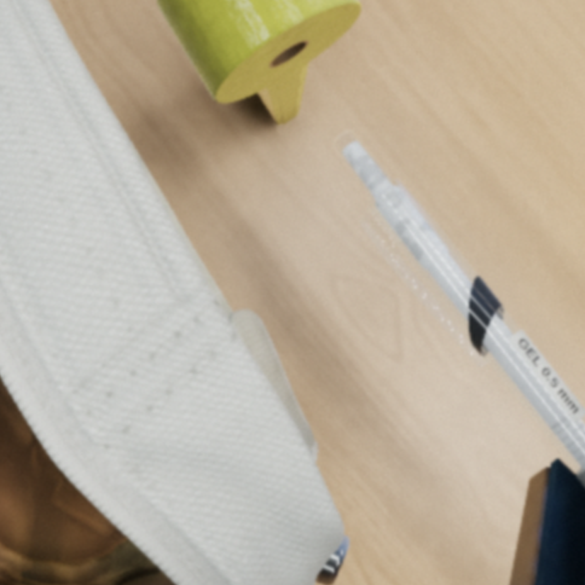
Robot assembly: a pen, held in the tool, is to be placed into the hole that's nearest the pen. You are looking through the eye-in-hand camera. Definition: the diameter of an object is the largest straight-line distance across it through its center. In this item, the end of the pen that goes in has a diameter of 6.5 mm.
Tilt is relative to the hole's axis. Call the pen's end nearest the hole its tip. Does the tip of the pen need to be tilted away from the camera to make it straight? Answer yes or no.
no

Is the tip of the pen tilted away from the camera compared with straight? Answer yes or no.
yes

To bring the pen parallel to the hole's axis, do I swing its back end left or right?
left

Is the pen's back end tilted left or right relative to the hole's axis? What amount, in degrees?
right, 4°

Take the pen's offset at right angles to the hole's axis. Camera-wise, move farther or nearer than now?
Nearer

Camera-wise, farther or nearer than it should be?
Farther
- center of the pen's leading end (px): (341, 136)
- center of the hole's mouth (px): (288, 54)
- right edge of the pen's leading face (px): (352, 128)
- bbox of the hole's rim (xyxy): [271, 42, 306, 66]
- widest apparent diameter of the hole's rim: 42 px
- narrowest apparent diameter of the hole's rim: 9 px
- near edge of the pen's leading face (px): (339, 133)
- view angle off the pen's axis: 71°
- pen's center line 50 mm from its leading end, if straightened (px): (466, 326)
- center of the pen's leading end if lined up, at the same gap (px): (340, 135)
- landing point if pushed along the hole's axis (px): (290, 56)
